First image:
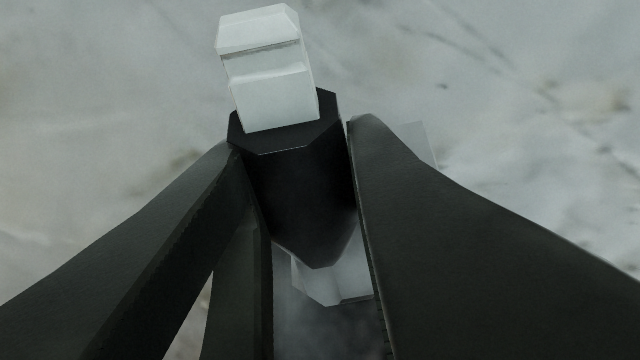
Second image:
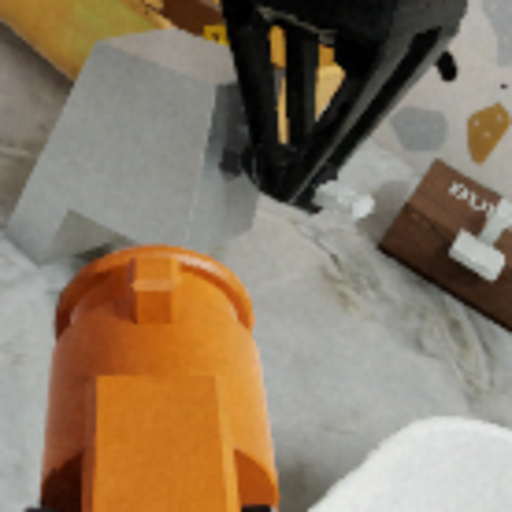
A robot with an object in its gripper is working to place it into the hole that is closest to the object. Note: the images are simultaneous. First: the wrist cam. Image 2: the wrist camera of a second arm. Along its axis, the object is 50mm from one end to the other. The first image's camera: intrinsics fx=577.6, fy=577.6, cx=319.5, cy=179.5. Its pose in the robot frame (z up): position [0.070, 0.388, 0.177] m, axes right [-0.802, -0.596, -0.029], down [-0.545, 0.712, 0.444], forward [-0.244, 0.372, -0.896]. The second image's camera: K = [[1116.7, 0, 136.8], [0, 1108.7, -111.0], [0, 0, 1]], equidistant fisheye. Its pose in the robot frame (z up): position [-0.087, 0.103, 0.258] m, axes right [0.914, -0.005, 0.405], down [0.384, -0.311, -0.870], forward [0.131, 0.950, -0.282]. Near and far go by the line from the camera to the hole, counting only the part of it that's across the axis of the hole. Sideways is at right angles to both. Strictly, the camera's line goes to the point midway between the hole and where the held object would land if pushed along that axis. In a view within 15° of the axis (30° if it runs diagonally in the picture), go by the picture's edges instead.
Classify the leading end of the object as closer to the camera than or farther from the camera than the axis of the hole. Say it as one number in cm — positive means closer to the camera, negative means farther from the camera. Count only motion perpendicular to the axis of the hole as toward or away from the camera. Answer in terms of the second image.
-0.42
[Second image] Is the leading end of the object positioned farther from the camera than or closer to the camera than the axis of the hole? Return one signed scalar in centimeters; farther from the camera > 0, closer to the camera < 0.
0.42
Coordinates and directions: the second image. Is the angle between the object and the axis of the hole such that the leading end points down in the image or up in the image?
up
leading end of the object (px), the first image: (321, 250)
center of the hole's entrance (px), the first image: (343, 257)
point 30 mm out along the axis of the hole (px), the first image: (310, 141)
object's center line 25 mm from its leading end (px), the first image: (292, 151)
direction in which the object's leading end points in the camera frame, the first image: [0.20, 0.74, 0.65]
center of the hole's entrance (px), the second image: (237, 153)
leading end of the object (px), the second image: (245, 156)
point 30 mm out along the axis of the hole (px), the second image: (310, 181)
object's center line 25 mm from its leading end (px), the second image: (305, 183)
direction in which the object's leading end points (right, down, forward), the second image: [-0.76, -0.25, 0.59]
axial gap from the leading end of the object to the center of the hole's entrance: 0.13 cm
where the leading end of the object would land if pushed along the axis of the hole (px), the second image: (242, 155)
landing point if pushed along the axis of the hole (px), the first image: (323, 254)
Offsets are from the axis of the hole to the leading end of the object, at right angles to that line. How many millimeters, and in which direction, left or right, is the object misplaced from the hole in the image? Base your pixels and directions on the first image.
3.6 mm, left
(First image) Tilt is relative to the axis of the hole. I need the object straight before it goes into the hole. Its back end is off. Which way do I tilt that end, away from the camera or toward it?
Toward the camera.
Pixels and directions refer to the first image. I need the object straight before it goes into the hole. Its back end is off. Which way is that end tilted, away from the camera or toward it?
Away from the camera.
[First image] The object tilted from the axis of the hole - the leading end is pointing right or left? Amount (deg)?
1° left
